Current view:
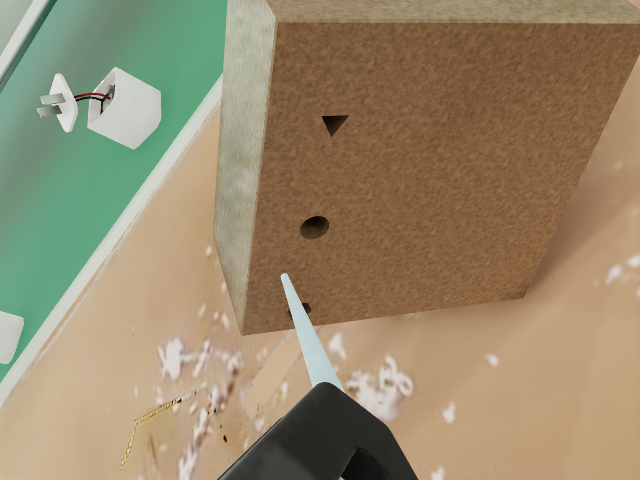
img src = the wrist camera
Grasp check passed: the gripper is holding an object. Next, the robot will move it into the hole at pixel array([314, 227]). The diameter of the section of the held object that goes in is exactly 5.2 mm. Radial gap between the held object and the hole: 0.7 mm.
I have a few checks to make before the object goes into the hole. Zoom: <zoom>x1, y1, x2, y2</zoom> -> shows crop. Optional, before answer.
<zoom>100, 190, 350, 440</zoom>
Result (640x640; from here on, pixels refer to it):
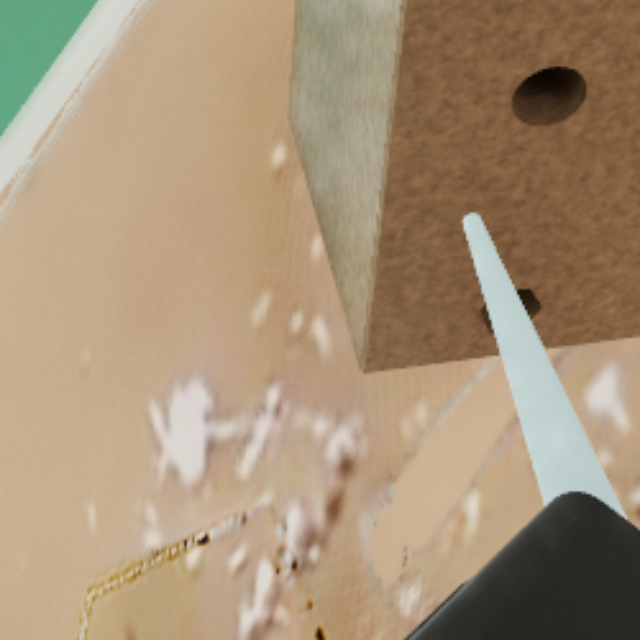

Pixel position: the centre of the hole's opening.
(549, 97)

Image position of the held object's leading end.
(471, 219)

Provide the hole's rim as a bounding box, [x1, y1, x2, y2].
[511, 66, 587, 126]

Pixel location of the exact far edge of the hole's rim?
(558, 122)

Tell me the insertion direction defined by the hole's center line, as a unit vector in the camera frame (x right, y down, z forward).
[-0.29, -0.67, 0.69]

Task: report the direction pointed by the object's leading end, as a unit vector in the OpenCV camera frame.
[-0.30, -0.65, 0.70]

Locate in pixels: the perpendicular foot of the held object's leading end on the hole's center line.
(600, 214)

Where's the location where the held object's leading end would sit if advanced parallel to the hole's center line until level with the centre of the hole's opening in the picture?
(427, 99)

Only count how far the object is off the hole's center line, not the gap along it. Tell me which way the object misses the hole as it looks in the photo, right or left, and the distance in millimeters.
Left, 10 millimeters

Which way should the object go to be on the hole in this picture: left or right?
right

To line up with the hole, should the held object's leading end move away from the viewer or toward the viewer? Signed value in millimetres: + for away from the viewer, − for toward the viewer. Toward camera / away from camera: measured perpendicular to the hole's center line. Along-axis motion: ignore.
5

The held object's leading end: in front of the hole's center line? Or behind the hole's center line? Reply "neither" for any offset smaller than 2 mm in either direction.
in front

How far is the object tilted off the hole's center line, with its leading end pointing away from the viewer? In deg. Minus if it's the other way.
1
